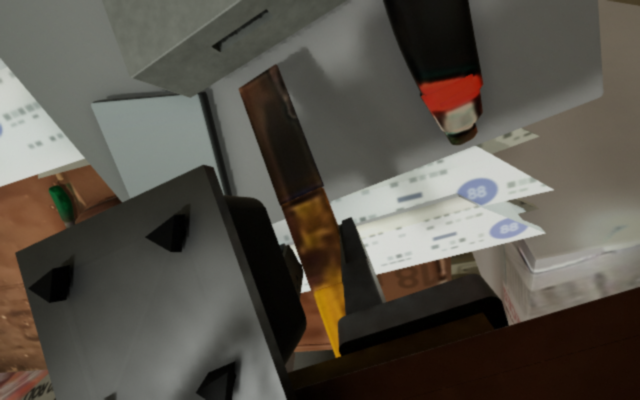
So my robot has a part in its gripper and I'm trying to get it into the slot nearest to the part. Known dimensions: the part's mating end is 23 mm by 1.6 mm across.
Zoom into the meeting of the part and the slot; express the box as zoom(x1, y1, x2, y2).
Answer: zoom(90, 0, 390, 300)
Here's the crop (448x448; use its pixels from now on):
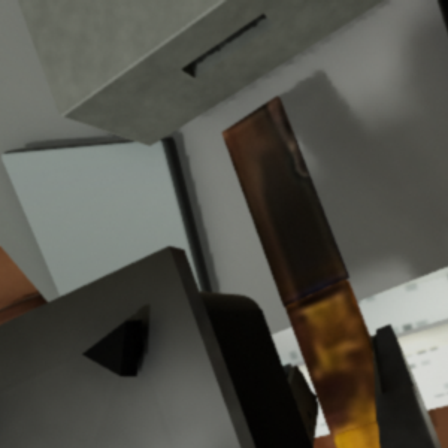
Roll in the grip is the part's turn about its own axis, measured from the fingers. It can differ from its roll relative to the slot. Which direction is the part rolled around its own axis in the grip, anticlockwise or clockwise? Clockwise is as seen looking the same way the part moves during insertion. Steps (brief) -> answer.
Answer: Across its leading end, its midline runs from (223, 132) to (278, 96)
Square in the fingers, that would run from (220, 130) to (280, 99)
So it's rolled about 9° anticlockwise
Final answer: Anticlockwise
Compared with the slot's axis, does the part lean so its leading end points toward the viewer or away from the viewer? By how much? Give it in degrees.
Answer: Away, 7 degrees
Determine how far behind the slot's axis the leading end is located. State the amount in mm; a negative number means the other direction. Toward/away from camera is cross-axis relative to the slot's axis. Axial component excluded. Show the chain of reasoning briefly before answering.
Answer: Leading end at (250, 115), slot at (227, 47)
Gap along the axis ≈ 7.3 mm
Pushed straight in, it lands at (242, 94)
Its miss has a component of 48.5 px away from the viewer
Scale that way ≈ 2.03 px/mm
Offset = 48.5 / 2.03 = 23.9 mm
Final answer: 23.9
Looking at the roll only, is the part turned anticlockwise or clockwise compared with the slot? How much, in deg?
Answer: Anticlockwise, 1 degree
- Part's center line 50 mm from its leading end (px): (301, 255)
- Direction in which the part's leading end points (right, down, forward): [-0.35, -0.92, 0.16]
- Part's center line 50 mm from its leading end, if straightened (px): (304, 258)
